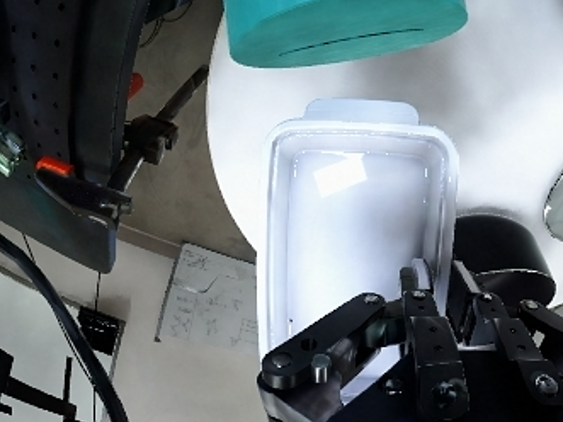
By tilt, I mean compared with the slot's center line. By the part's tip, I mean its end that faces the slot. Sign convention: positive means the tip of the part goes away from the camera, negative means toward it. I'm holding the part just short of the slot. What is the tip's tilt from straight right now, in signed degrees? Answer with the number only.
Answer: 14
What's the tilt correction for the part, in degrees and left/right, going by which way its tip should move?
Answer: 13° left
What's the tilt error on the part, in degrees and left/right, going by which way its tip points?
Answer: 13° right
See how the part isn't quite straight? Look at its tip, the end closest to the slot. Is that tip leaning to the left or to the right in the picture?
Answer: Right
